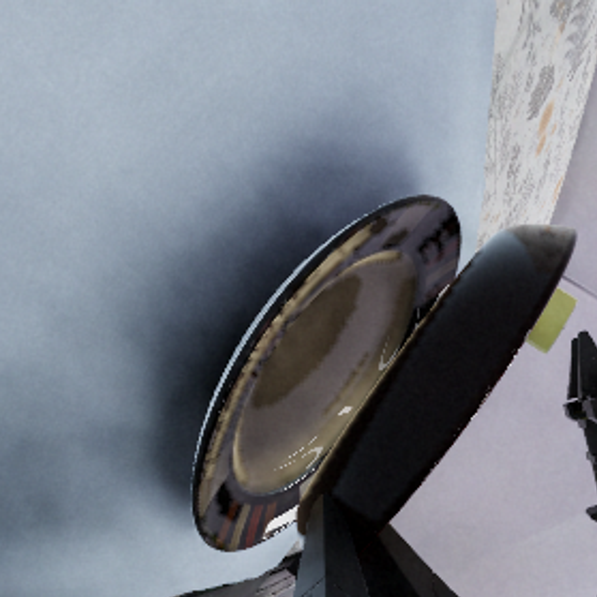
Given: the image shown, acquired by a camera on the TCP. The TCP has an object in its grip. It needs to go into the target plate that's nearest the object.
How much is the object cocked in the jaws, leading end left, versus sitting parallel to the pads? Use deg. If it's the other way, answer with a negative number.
50

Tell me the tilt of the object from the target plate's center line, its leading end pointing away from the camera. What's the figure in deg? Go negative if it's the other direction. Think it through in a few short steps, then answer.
If it were straight, the object would be seen about 76° from end-on
It's seen about 87° from end-on
Its tail end leans 87 - 76 = 11° away from the camera, so its leading end points toward the camera
Final answer: -11

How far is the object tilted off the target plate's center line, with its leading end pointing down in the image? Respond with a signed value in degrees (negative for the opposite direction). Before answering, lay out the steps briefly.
Leading end at (397, 366)
20 mm back along its center line: (432, 391)
If it were straight, that would be at (433, 389)
The difference has a component of 1.7 px down in the image
At about 2.17 px/mm, that's 1.7 / 2.17 = 0.8 mm
Its tail end leans asin(0.8 / 20) = 2° that way, so its leading end points up in the image
Final answer: -2

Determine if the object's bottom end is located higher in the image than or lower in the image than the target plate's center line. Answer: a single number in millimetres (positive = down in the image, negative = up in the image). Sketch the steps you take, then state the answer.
Leading end at (397, 366), target plate at (354, 387)
Gap along the axis ≈ 21.9 mm
Pushed straight in, it lands at (360, 342)
Its miss has a component of 40.8 px up in the image
Scale that way ≈ 1.94 px/mm
Offset = 40.8 / 1.94 = 21.0 mm
Final answer: -21.0
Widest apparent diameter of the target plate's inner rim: 397 px
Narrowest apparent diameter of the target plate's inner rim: 142 px
